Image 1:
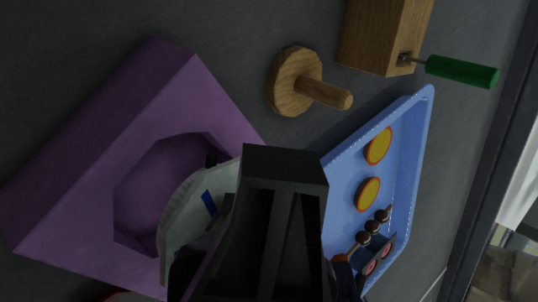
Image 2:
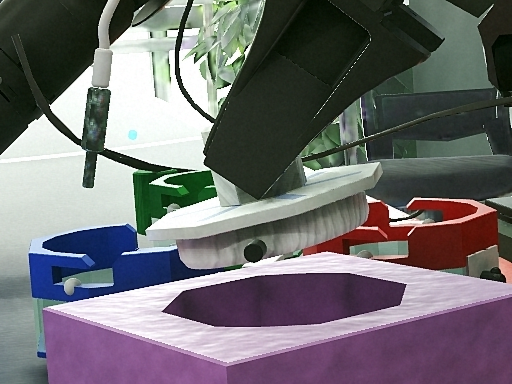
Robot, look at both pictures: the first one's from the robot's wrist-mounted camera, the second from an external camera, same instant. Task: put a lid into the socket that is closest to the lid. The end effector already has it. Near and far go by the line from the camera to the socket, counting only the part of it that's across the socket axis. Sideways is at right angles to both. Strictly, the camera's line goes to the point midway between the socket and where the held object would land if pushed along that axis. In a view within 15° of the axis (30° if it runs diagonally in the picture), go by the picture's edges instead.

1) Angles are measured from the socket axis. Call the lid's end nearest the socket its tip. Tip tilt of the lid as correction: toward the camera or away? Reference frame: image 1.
As correction, the tip should be tilted 7° away from the camera.
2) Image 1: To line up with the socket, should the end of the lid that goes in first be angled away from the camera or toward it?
away
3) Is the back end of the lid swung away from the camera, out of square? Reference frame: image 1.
Yes
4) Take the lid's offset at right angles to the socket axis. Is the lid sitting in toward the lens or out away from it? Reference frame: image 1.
out
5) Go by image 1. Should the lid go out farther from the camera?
No
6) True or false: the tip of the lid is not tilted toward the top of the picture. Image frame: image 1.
True
